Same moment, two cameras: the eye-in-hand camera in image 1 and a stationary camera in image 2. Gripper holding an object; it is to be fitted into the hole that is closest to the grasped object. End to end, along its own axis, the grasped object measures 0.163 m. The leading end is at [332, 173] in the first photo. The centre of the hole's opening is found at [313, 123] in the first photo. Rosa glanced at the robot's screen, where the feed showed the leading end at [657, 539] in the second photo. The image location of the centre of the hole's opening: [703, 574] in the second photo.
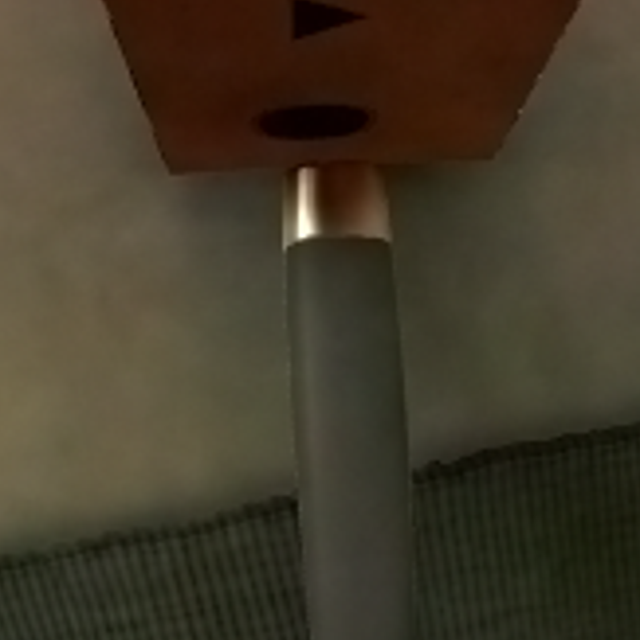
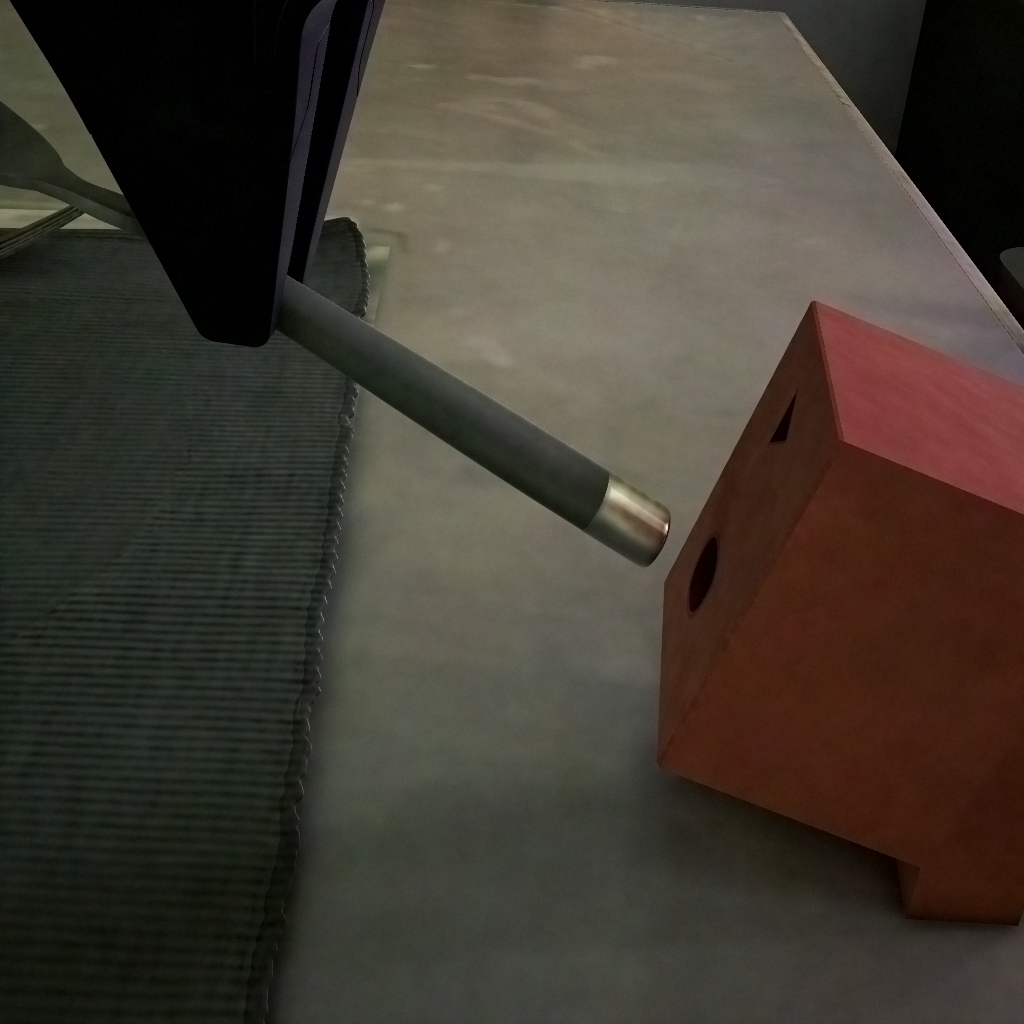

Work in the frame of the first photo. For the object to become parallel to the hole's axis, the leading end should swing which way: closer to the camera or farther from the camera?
Closer
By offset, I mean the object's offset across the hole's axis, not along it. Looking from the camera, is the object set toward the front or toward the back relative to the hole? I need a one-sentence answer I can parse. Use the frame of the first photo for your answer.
It is set toward the front.
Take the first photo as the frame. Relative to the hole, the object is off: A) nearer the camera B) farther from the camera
A
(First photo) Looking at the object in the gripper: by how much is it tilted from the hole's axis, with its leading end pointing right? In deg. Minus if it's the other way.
0
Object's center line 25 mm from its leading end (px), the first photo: [343, 336]
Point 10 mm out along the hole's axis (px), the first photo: [317, 183]
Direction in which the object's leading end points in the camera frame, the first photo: [-0.05, -0.98, 0.20]
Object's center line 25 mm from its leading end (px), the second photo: [528, 465]
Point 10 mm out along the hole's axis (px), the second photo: [648, 553]
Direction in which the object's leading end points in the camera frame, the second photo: [0.86, 0.49, 0.14]
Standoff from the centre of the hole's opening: 10.1 mm
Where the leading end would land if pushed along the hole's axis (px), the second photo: [713, 561]
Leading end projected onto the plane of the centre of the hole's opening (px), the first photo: [327, 110]
